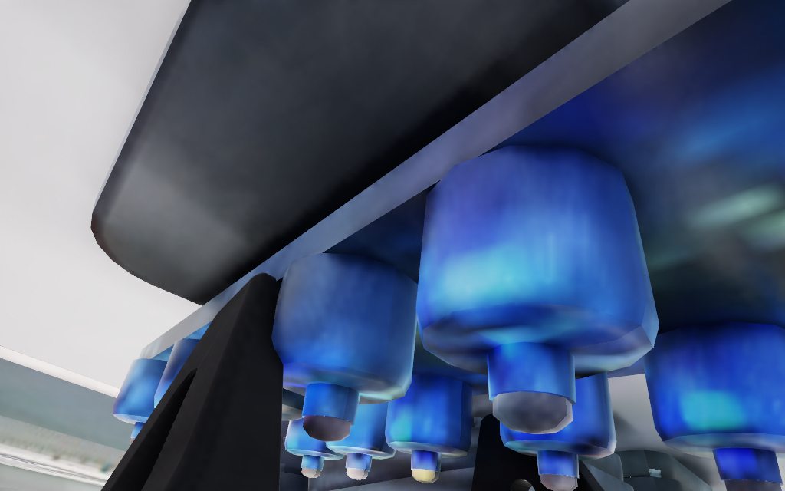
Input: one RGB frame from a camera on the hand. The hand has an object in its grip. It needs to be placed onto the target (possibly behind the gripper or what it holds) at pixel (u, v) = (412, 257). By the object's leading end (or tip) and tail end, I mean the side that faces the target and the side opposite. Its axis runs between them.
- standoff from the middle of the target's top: 16 mm
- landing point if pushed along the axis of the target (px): [414, 256]

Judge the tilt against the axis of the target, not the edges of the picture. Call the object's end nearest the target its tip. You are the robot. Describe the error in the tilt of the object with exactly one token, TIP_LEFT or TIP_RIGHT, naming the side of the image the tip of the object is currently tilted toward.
TIP_RIGHT
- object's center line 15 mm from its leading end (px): [404, 399]

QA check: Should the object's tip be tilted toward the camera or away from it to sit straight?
The tip should be tilted 9° away from the camera.

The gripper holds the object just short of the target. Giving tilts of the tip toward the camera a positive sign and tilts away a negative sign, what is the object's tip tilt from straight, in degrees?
+9°
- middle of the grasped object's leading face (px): [412, 320]
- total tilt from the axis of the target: 10°
